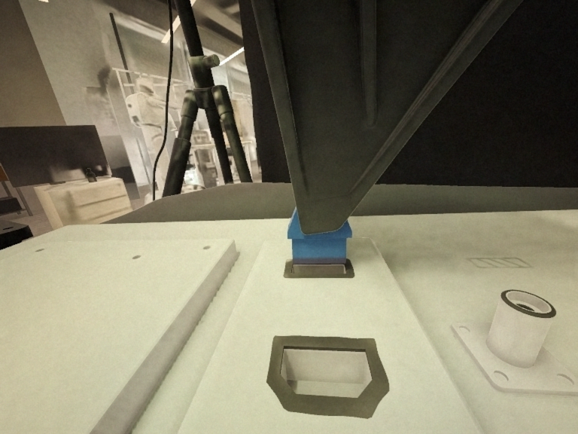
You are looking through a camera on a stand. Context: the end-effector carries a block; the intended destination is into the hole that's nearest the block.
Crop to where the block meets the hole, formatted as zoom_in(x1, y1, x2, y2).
zoom_in(260, 210, 370, 320)
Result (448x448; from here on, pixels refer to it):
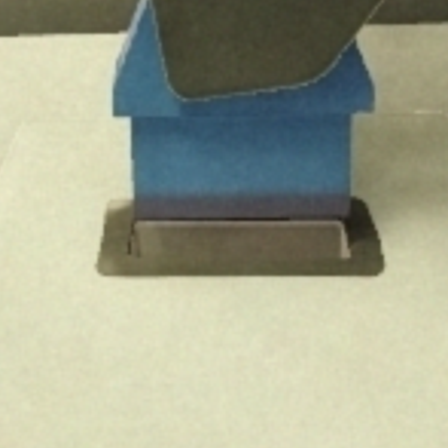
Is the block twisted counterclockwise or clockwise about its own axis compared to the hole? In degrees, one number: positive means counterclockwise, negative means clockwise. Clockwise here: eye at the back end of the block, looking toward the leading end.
+4
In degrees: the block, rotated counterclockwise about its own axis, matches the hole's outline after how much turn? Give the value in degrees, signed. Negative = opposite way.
-4
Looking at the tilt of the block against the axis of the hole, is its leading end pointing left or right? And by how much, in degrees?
1 degree left
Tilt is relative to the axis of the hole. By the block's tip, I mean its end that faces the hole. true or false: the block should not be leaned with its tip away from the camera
false
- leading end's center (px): (237, 203)
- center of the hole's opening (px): (237, 234)
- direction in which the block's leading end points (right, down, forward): [0.03, 0.98, 0.20]
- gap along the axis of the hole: 3.2 mm
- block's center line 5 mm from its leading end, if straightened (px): (236, 152)
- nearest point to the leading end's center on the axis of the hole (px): (236, 203)
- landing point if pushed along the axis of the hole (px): (238, 233)
